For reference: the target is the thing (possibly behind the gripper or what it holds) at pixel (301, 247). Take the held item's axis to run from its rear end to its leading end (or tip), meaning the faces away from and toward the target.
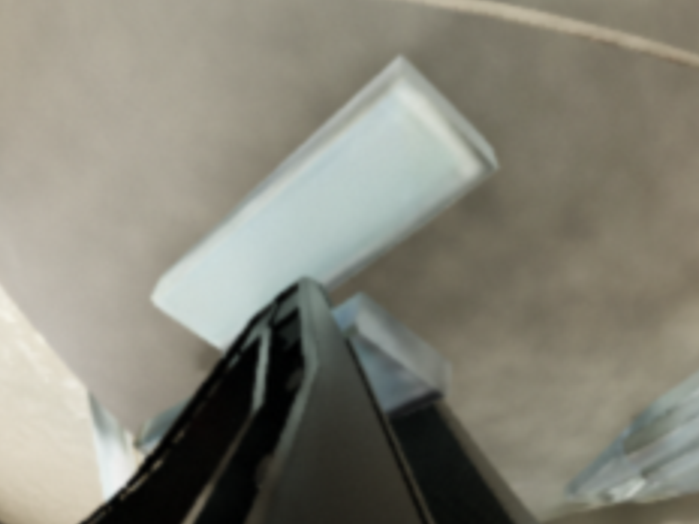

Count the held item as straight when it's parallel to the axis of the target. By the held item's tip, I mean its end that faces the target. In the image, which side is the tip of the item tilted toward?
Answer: Right
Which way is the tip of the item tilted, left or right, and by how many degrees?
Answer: Right, 4 degrees
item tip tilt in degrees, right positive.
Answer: 4
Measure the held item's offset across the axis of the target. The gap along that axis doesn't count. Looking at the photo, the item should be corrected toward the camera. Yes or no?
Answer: Yes
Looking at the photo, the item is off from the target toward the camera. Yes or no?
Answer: No
